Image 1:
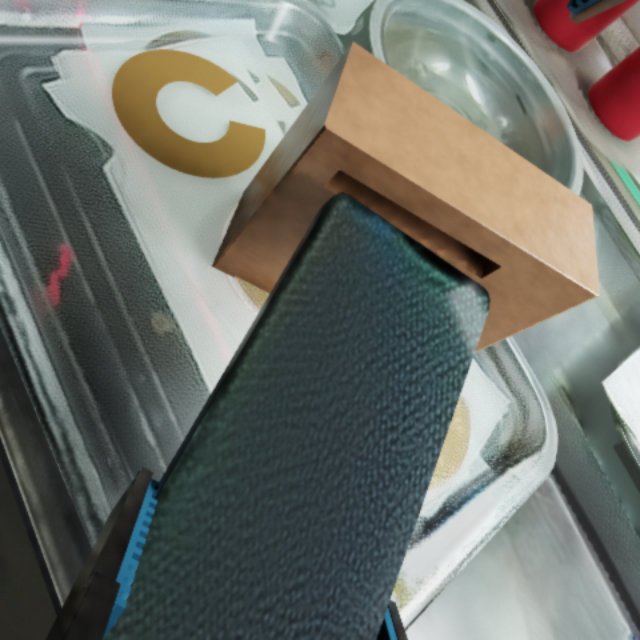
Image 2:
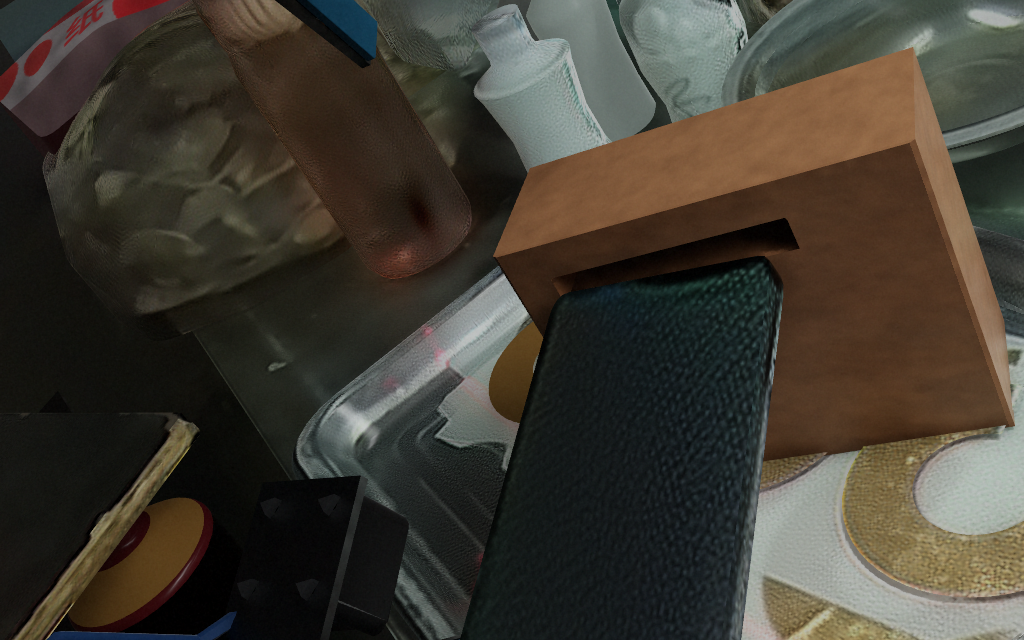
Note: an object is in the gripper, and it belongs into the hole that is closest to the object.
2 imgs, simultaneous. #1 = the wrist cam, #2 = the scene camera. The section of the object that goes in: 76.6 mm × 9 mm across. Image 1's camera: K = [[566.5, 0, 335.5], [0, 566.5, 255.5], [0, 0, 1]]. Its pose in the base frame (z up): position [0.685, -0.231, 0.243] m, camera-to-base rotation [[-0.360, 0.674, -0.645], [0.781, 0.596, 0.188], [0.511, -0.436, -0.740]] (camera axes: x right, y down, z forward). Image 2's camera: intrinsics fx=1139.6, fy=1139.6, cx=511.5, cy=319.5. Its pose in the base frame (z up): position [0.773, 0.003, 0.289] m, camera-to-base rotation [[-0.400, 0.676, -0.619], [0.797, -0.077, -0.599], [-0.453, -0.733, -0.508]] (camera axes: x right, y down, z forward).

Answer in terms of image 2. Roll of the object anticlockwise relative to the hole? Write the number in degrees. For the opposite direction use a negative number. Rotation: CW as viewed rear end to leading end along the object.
+3

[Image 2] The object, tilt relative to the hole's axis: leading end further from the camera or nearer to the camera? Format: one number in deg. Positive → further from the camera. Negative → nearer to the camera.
-15

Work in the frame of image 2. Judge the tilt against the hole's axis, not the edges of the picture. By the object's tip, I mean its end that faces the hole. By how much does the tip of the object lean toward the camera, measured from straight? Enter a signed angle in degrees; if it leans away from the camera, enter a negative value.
15°
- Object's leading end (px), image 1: (414, 244)
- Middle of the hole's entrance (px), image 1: (415, 228)
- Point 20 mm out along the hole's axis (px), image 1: (409, 267)
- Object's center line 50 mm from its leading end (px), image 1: (362, 357)
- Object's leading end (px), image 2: (665, 280)
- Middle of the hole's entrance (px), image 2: (669, 264)
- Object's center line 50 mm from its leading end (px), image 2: (635, 422)
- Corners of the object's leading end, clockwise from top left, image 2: (562, 290), (766, 252), (779, 270), (576, 306)
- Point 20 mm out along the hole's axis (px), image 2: (659, 305)
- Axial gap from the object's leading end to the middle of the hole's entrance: 9 mm
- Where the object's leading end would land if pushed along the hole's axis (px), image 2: (669, 263)
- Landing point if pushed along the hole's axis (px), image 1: (416, 227)

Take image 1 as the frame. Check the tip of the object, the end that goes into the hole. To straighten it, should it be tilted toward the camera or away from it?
Away from it

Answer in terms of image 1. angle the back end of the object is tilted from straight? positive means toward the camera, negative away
-8°
